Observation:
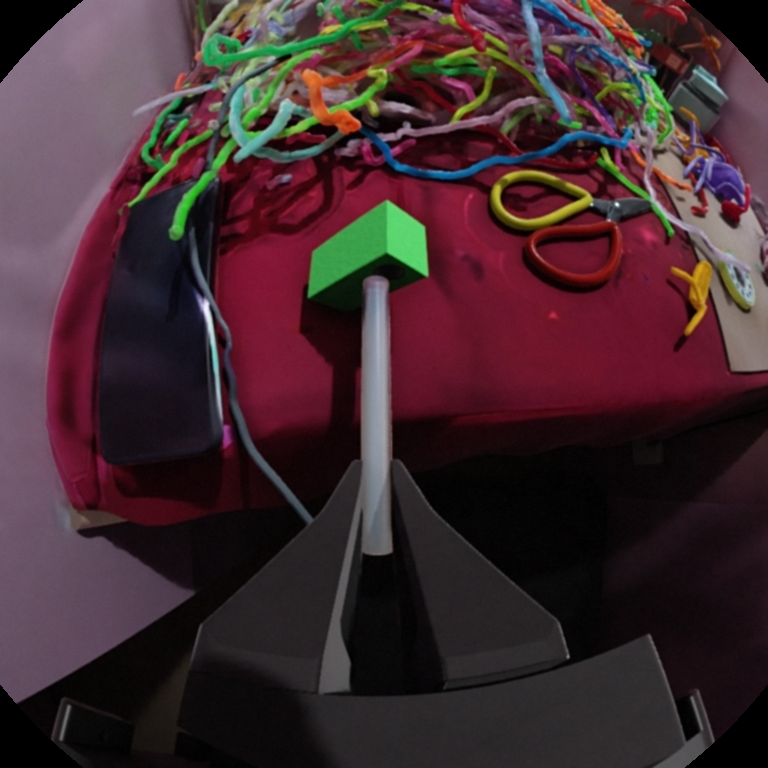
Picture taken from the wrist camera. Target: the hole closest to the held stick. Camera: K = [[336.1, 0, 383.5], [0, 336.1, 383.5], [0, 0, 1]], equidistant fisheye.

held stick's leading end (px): (375, 283)
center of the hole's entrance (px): (389, 272)
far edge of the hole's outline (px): (389, 279)
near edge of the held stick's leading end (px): (375, 275)
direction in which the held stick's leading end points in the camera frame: [-0.01, -0.95, 0.30]
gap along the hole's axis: 3.8 mm
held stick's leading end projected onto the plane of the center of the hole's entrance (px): (375, 274)
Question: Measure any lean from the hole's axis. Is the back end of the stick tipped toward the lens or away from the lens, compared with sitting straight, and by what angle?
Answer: Toward the lens, 5°
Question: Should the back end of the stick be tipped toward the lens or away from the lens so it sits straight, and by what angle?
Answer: Away from the lens, 5°
